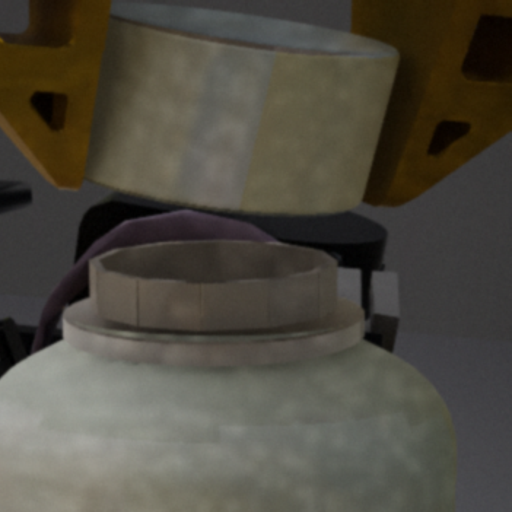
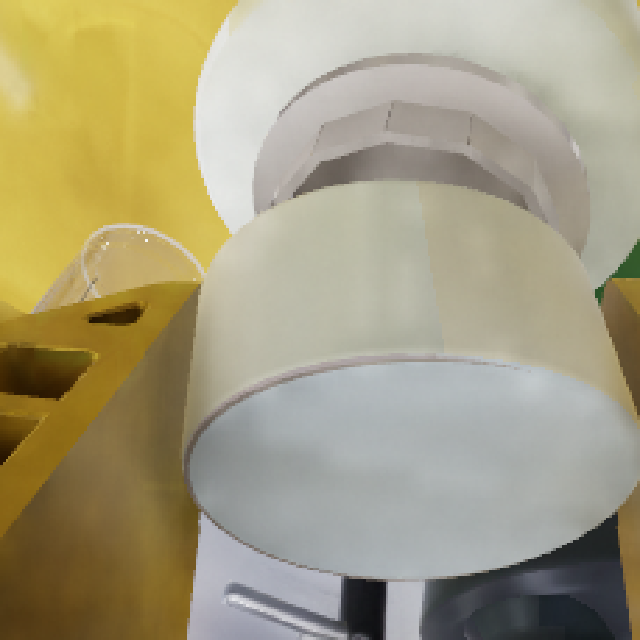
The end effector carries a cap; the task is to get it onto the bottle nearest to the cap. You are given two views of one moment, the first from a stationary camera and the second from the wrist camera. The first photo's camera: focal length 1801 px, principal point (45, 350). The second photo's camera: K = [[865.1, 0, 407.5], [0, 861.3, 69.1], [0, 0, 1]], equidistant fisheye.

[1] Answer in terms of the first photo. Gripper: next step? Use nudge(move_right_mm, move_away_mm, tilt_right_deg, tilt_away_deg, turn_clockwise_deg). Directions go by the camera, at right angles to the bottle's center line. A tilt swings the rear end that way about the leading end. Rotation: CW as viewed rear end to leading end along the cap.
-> nudge(0.0, -0.3, -10, 2, 0)
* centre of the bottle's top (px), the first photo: (210, 260)
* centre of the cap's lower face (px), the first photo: (209, 185)
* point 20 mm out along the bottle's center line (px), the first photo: (209, 123)
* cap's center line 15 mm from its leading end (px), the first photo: (227, 83)
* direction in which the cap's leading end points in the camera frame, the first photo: [-0.14, 0.95, 0.27]
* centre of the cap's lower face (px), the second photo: (395, 316)
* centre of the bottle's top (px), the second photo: (407, 257)
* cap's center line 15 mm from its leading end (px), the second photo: (398, 425)
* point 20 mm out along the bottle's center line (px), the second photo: (383, 376)
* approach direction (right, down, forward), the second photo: [0.12, -0.45, 0.88]
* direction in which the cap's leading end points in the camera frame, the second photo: [-0.03, -0.53, 0.85]
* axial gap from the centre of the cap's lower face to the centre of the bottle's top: 11.0 mm
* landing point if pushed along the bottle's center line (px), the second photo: (407, 256)
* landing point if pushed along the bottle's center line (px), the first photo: (210, 260)
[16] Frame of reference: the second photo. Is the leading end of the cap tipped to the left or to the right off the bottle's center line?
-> left
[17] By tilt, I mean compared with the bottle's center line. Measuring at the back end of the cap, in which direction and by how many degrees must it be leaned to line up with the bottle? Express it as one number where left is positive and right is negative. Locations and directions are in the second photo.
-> +9°
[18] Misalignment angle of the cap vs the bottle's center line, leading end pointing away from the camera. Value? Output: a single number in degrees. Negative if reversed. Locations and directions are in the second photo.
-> -3
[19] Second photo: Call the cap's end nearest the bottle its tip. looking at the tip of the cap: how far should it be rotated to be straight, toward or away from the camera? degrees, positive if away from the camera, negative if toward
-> +3°
